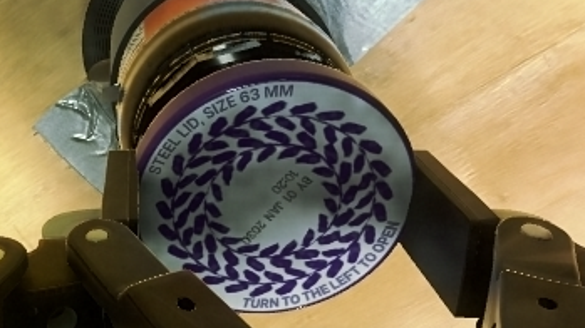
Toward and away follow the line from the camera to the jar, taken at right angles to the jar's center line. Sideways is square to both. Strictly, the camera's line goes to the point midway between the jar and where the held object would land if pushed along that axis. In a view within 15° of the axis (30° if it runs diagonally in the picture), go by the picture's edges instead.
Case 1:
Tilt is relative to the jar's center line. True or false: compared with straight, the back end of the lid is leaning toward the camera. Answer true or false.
false
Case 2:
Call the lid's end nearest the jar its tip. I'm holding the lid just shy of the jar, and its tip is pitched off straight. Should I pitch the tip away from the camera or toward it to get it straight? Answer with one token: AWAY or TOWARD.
AWAY
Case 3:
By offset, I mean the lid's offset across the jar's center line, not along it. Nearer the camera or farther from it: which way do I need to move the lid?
Nearer the camera.
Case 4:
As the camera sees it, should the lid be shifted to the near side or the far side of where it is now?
the near side
